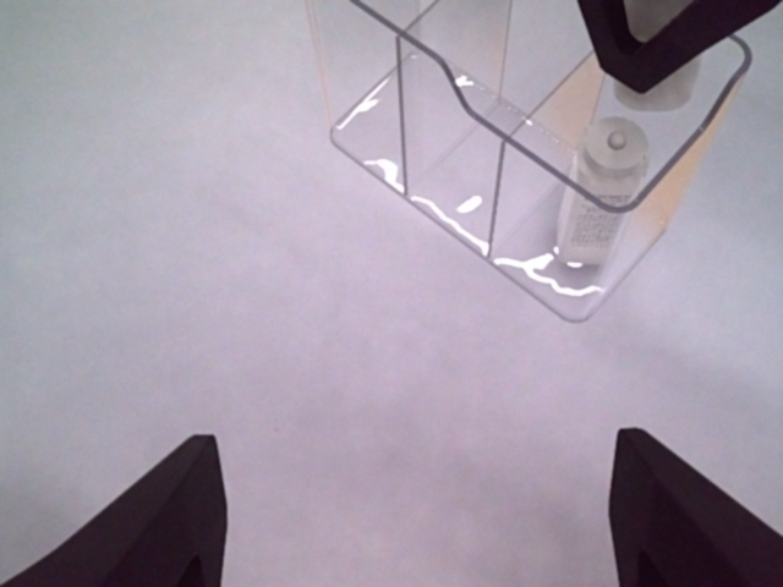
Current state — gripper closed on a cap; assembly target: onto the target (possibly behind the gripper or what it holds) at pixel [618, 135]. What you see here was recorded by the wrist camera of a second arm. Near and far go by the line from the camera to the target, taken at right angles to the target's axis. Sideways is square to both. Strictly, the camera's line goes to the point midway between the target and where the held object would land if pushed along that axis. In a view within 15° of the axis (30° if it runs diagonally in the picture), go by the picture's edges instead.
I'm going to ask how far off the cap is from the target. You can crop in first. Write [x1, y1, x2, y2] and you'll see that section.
[560, 0, 740, 180]
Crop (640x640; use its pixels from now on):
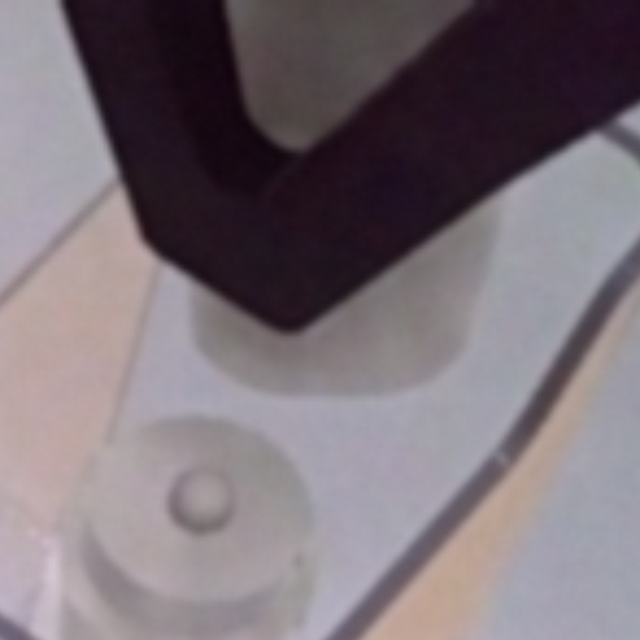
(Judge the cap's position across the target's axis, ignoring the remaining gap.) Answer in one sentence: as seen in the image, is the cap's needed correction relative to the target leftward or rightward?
Its needed correction is leftward.
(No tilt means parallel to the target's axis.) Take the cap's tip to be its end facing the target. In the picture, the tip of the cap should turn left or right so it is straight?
left
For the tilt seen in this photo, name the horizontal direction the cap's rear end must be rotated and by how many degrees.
Right, 5.6°
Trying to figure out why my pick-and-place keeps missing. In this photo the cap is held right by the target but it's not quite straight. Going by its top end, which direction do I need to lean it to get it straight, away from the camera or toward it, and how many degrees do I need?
Toward the camera, 3.0°
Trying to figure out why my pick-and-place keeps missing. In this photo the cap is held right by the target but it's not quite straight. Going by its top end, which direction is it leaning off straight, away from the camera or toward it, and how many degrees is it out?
Away from the camera, 3.0°
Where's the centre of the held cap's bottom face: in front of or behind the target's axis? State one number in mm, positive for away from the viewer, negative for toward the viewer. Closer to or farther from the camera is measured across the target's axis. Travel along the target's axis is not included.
5.8
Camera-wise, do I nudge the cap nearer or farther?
nearer
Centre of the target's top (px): (208, 481)
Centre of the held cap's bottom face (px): (327, 287)
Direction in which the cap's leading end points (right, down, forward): [0.11, 0.48, 0.87]
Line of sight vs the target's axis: 35.1 deg
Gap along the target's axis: 21.6 mm
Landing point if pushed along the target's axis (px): (272, 441)
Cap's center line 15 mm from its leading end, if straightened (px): (370, 166)
